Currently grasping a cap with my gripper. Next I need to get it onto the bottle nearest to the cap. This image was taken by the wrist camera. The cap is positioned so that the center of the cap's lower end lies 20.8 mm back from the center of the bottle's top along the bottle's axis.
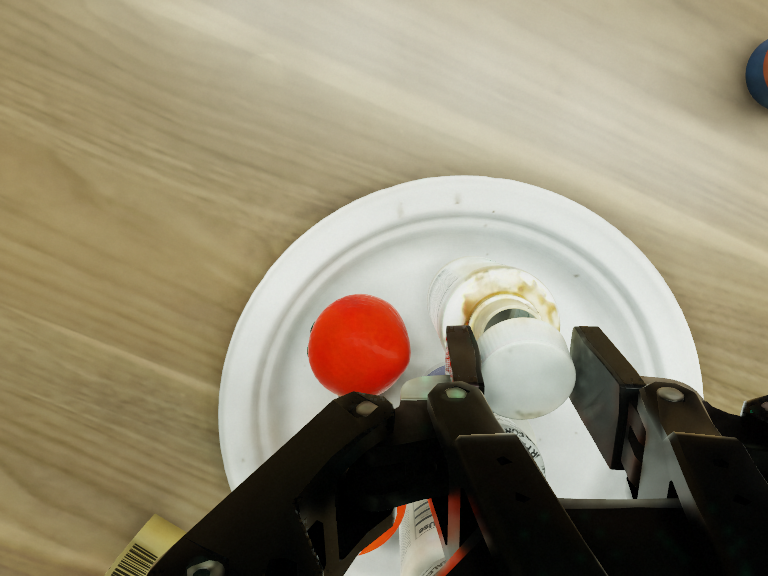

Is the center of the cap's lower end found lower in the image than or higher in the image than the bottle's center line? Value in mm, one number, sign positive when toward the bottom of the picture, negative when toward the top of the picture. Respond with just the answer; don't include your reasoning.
1.2

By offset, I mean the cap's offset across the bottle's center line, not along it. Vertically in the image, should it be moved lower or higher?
Higher

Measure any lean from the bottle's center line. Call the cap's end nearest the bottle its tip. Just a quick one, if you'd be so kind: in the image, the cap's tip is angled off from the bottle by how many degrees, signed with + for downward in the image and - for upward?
-22°

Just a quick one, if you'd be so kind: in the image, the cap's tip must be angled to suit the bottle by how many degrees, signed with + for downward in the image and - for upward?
+22°
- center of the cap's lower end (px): (518, 357)
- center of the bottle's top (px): (513, 338)
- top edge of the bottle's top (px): (514, 304)
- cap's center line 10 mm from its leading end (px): (525, 379)
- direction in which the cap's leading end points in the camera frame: [0.01, -0.49, 0.87]
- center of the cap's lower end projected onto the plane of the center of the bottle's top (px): (504, 342)
